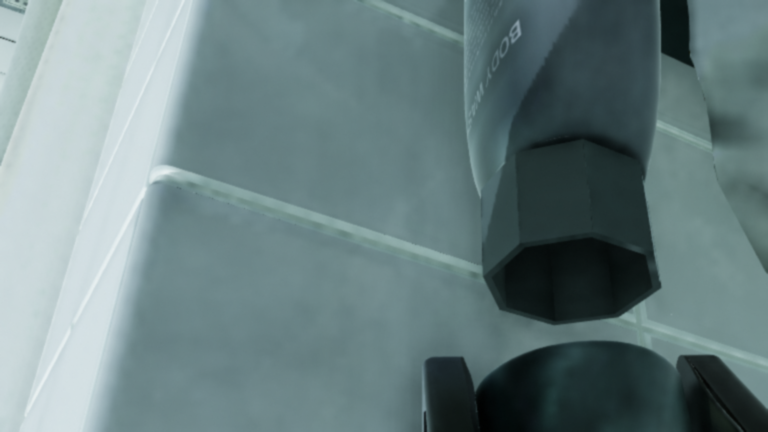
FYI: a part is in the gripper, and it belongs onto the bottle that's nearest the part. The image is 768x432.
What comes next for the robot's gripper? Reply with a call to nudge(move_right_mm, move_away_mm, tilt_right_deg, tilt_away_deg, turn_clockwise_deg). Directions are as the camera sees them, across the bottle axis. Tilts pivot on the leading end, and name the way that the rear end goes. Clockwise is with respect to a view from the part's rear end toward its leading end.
nudge(1.5, -10.2, -3, 0, 0)
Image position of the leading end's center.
(574, 385)
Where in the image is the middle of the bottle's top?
(573, 282)
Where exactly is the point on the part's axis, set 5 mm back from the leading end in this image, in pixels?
(578, 411)
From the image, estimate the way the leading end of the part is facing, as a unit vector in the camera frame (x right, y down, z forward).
[-0.01, -0.81, 0.59]
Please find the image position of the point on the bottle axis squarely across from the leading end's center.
(580, 358)
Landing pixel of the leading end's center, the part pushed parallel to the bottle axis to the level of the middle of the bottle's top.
(567, 311)
